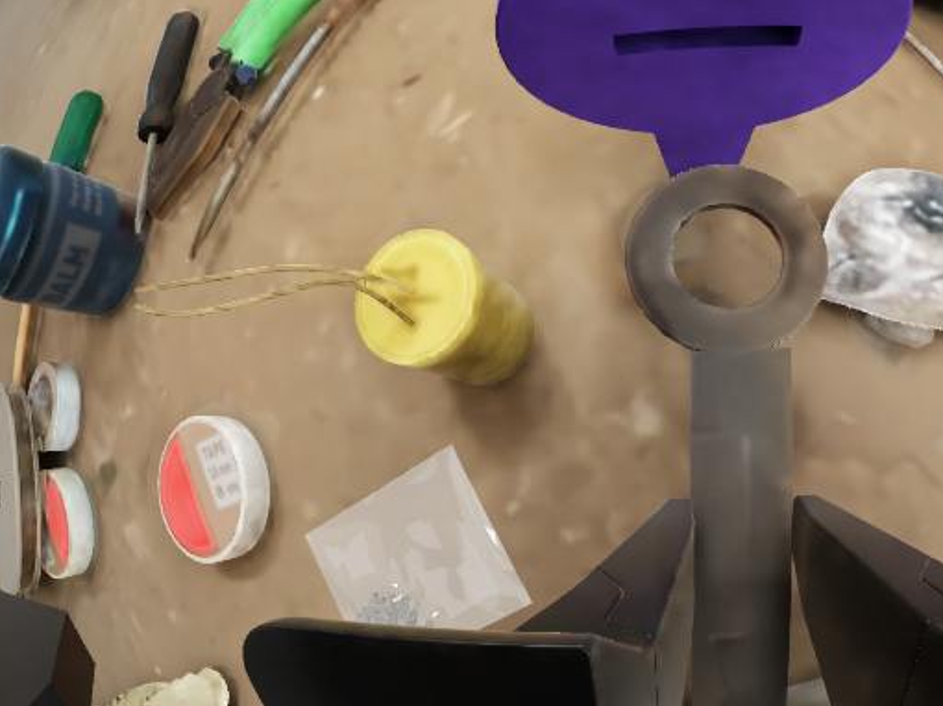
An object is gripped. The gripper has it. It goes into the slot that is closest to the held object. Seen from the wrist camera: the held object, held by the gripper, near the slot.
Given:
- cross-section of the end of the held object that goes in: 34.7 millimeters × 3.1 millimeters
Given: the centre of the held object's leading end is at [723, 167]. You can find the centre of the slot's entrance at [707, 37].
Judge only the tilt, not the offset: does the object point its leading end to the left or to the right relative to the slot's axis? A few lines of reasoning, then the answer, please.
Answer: Leading end at [723, 167]
50 mm back along its center line: [731, 412]
If it were straight, that would be at [750, 411]
The difference has a component of 18.9 px to the left
At about 5.33 px/mm, that's 18.9 / 5.33 = 3.5 mm
Its back end leans asin(3.5 / 50) = 4° that way, so its leading end points to the right
So: right

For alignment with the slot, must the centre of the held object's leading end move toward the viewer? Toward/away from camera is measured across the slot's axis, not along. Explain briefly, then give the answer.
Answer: Leading end at [723, 167], slot at [707, 37]
Gap along the axis ≈ 28.0 mm
Pushed straight in, it lands at [708, 61]
Its miss has a component of 23.6 px away from the viewer
Scale that way ≈ 2.71 px/mm
Offset = 23.6 / 2.71 = 8.7 mm
So: yes

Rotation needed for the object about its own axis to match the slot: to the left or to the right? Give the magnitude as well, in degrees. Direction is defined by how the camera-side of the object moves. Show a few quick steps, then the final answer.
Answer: Across its leading end, its midline runs from [685, 167] to [760, 168]
Matched to the slot, that would run from [685, 167] to [760, 167]
So it's rolled about 1° to the right
So: left, 1 degree

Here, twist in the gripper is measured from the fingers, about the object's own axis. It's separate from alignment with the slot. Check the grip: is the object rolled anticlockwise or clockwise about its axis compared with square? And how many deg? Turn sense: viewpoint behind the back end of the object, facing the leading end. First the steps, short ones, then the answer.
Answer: Across its leading end, its midline runs from [685, 167] to [760, 168]
Square in the fingers, that would run from [685, 167] to [760, 168]
So it's rolled about 0°
So: 0 degrees

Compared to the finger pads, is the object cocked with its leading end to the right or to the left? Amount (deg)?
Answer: 0 degrees

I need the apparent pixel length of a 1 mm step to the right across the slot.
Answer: 4.9

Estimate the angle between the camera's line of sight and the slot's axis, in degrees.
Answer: 50 degrees

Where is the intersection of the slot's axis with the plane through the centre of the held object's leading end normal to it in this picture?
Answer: [724, 147]
